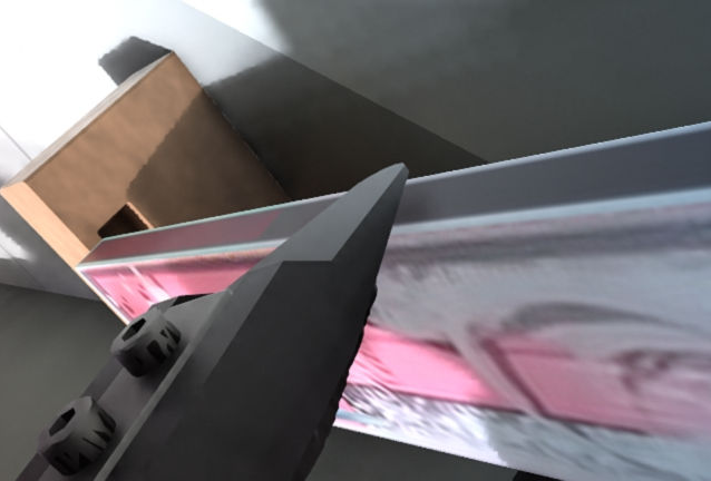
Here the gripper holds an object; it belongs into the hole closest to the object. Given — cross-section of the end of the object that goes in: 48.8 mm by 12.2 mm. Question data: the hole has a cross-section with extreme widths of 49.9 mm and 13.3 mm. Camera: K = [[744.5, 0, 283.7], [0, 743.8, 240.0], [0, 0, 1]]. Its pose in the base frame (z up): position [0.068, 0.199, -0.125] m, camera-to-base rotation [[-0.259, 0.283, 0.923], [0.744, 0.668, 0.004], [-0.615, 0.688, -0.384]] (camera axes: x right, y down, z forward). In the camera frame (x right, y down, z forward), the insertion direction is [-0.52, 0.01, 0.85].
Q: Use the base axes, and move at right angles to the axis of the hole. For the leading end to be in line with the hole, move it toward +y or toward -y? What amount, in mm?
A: 0.5 mm -y

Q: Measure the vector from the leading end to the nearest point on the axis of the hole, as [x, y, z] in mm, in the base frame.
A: [-0.2, -0.5, -13.0]

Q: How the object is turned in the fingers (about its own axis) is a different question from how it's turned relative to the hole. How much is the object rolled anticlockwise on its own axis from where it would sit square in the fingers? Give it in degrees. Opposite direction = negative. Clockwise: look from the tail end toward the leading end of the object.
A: 0

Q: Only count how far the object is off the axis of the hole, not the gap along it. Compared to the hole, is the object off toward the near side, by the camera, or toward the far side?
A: Toward the near side, 7.2 mm.

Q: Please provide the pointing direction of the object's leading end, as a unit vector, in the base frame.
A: [0.93, -0.36, 0.06]

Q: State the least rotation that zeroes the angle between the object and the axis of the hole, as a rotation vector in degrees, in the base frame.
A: [1, 3, -1]

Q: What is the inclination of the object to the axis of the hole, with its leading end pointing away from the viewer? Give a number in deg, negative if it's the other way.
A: -1

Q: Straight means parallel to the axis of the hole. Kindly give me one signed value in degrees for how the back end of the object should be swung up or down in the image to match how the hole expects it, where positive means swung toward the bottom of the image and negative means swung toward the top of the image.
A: +3°

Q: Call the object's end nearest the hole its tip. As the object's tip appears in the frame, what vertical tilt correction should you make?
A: Tip tilted up

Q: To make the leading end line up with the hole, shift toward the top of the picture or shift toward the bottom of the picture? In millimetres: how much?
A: 10.8 mm up

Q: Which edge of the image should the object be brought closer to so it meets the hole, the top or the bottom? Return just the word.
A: top
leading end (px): [150, 317]
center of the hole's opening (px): [171, 281]
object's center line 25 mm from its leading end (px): [192, 320]
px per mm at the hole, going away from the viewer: 3.3
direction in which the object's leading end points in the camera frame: [-0.55, 0.06, 0.83]
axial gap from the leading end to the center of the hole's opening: 7.0 mm
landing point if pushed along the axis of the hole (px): [141, 315]
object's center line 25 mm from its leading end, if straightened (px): [188, 325]
